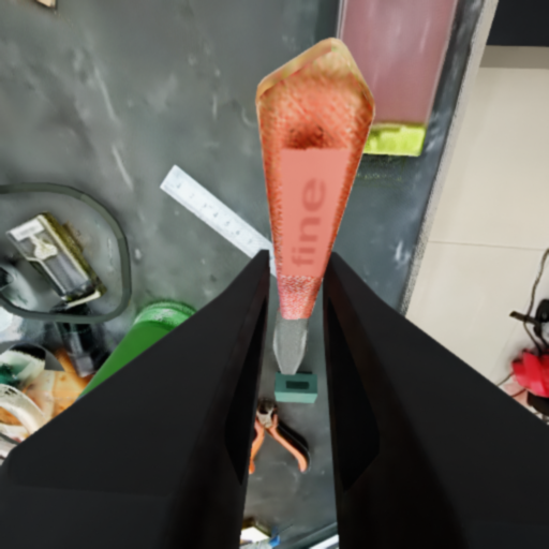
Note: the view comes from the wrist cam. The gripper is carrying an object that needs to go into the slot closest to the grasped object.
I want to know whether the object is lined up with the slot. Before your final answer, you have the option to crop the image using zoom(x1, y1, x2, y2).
zoom(210, 320, 320, 430)
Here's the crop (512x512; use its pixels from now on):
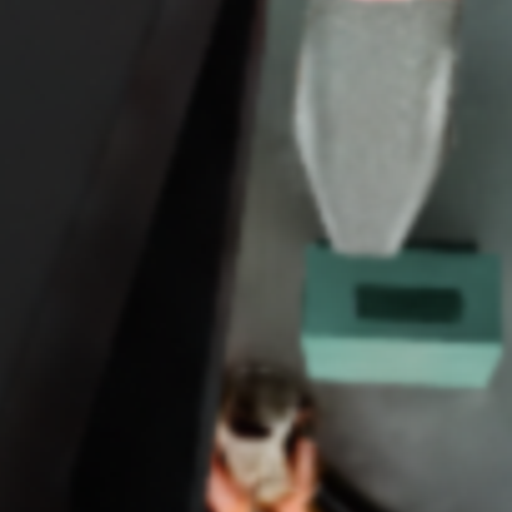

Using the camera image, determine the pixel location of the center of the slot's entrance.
(407, 304)

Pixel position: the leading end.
(364, 249)

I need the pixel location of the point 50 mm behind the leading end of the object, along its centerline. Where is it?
(376, 133)

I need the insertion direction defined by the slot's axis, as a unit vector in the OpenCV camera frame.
[0.04, 0.54, 0.84]

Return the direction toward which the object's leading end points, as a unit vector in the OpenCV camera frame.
[0.01, 0.55, 0.83]

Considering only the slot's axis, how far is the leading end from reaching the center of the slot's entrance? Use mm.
Hard to tell when looking along the axis: probably 7 to 32 mm. A look from the side would help.

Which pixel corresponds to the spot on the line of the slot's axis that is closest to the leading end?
(411, 266)

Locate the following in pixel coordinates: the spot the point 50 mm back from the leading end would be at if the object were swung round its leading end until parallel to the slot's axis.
(363, 140)

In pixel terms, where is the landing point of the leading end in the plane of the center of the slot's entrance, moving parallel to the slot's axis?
(365, 288)

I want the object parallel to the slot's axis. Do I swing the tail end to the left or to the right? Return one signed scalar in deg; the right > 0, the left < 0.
-1.7

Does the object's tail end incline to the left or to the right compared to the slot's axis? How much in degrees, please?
right, 1.7°

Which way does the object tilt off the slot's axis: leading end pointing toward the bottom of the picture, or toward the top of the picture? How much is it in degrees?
down, 1.0°

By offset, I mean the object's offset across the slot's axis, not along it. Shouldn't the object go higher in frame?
No

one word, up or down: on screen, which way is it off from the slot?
up
